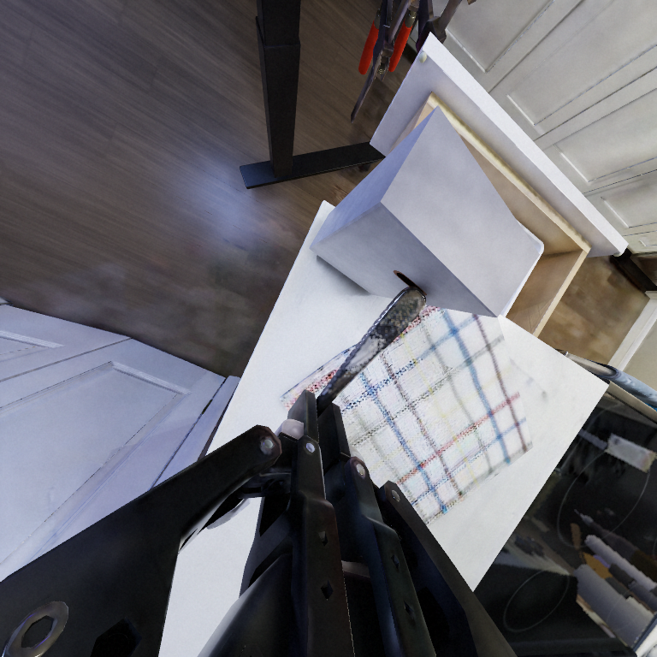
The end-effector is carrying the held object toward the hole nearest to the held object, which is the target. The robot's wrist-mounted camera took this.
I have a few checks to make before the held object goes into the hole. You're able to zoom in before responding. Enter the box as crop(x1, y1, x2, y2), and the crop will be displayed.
crop(330, 250, 500, 420)
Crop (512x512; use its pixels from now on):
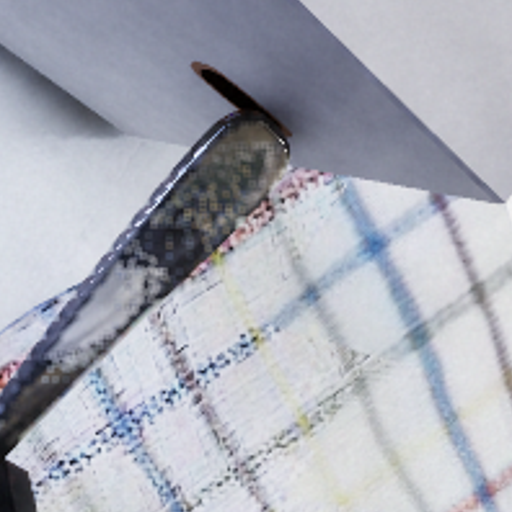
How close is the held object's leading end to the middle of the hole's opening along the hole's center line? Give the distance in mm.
0.9 mm
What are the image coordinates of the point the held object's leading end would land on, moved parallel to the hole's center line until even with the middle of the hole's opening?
[277, 119]
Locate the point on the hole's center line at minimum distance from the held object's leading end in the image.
[238, 105]
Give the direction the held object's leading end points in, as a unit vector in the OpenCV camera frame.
[0.63, -0.76, -0.18]
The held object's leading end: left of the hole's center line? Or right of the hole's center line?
Right
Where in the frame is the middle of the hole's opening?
[241, 101]
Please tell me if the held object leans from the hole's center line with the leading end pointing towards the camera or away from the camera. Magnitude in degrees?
4° towards
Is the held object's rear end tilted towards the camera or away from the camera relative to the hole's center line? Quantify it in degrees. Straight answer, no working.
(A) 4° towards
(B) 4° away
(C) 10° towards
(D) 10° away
B
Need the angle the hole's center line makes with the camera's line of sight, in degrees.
72
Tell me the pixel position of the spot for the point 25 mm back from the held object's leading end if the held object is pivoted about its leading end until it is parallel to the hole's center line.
[200, 239]
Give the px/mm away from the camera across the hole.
1.8
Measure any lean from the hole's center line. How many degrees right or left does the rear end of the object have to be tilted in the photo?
10° right.
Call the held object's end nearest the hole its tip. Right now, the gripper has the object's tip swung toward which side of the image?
Right
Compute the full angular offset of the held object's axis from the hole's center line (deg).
10
